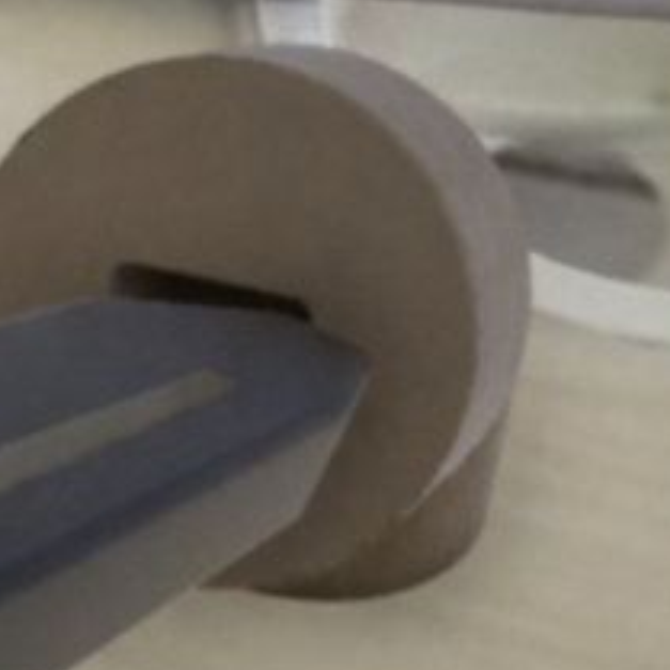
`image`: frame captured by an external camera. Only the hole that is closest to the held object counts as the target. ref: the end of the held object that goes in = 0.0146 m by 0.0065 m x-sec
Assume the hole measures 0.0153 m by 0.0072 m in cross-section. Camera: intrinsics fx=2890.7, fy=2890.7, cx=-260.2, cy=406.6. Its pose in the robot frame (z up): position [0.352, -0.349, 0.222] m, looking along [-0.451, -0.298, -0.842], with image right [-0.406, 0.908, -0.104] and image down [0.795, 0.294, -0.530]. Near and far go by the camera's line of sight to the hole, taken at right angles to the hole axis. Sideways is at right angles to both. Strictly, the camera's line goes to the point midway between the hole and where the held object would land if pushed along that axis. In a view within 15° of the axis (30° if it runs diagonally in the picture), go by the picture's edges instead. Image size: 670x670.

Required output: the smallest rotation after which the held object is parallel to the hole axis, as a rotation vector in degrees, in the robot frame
[-4, -2, 3]
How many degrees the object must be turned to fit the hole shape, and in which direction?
10° counterclockwise
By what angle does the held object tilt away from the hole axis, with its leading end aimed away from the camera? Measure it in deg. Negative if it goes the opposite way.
-5
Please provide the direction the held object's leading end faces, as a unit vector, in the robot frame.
[-0.71, 0.15, -0.69]
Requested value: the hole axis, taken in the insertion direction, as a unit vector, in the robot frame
[-0.69, 0.06, -0.72]
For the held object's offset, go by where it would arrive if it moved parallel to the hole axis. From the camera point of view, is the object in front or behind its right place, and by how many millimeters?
In front, 7.5 mm
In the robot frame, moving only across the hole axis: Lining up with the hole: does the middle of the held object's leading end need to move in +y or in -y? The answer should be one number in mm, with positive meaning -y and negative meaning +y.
9.1
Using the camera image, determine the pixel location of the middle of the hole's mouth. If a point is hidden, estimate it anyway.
(203, 327)
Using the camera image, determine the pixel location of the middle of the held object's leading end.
(321, 349)
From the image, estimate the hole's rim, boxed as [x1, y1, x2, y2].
[96, 257, 314, 397]
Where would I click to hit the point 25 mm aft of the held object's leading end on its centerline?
(196, 405)
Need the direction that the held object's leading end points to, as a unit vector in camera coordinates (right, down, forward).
[0.49, -0.16, 0.86]
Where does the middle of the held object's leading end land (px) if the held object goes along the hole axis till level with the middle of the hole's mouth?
(327, 346)
